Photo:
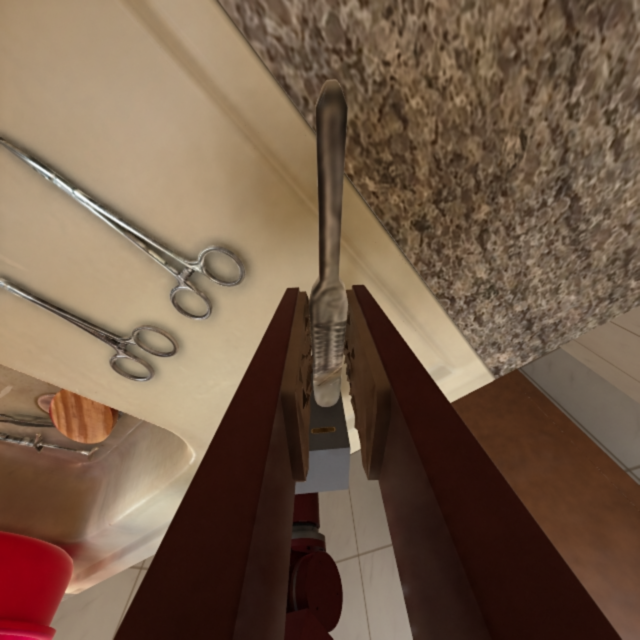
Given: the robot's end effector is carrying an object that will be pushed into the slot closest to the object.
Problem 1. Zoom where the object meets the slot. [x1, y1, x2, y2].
[260, 330, 390, 460]
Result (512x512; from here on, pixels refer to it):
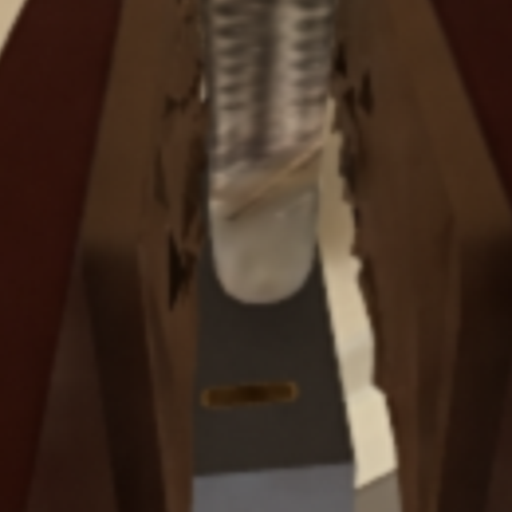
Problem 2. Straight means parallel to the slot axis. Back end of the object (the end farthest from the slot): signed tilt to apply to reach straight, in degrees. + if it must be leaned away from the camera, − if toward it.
22.6°
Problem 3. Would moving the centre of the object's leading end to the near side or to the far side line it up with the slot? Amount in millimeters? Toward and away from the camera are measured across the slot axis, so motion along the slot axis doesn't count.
Near side, 3.4 mm
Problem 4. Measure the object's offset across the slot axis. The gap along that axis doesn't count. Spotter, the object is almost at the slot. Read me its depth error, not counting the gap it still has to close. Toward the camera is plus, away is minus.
-3.4 mm
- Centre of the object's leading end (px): [263, 298]
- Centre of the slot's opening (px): [249, 394]
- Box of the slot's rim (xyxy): [206, 383, 293, 405]
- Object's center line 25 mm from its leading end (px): [264, 248]
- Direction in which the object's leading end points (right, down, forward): [0.02, 0.55, 0.83]
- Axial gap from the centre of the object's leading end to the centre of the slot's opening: 19.0 mm
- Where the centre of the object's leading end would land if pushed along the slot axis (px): [266, 373]
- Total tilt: 22.6°
